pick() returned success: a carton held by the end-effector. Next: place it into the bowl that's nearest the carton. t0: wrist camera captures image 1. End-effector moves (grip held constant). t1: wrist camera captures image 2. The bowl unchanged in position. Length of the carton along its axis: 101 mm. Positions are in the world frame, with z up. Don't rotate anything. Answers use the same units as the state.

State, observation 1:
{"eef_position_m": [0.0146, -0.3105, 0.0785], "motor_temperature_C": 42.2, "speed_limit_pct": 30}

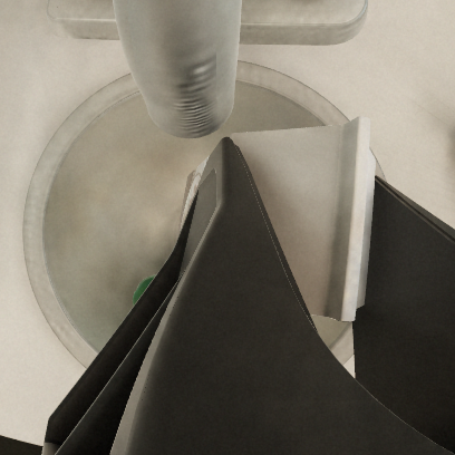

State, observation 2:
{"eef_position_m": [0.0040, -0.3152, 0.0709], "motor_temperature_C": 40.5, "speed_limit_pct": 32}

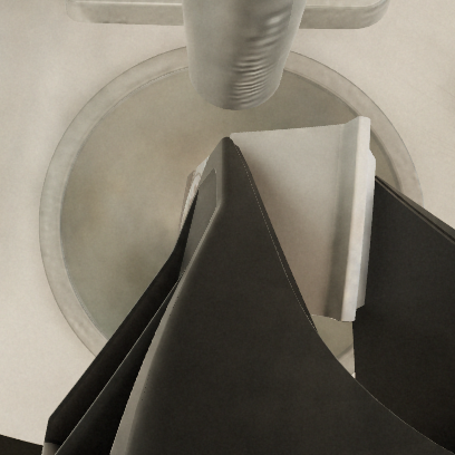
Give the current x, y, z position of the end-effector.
[0.0040, -0.3152, 0.0709]

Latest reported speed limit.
32%

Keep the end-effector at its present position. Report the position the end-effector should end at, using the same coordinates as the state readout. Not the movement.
[0.0040, -0.3152, 0.0709]
